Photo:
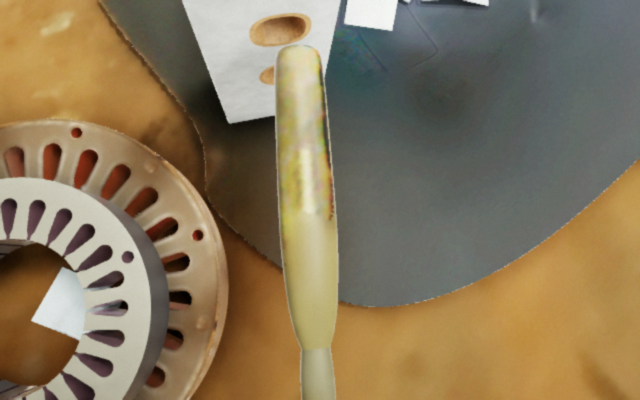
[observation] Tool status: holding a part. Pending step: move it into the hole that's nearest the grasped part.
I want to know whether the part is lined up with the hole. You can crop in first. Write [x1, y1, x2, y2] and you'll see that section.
[190, 0, 450, 260]
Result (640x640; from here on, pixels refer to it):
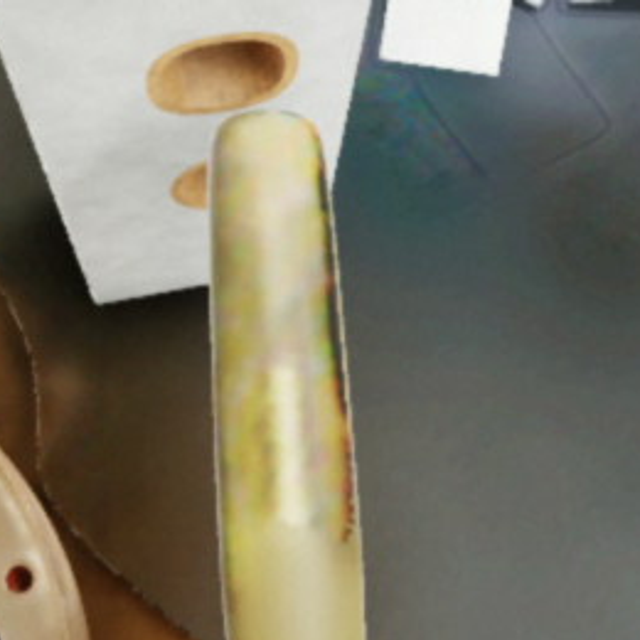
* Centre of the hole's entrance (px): [223, 75]
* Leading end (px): [264, 125]
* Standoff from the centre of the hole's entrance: 8.9 mm
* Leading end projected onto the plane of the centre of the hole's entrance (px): [246, 48]
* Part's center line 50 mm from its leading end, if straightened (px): [376, 600]
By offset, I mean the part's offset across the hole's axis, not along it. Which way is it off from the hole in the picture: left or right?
Right
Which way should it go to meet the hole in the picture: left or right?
Left
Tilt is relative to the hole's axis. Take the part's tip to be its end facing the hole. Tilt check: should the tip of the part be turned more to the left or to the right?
left
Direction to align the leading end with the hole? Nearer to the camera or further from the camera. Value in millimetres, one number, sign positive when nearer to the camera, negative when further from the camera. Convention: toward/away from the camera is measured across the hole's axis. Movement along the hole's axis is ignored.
-4.0
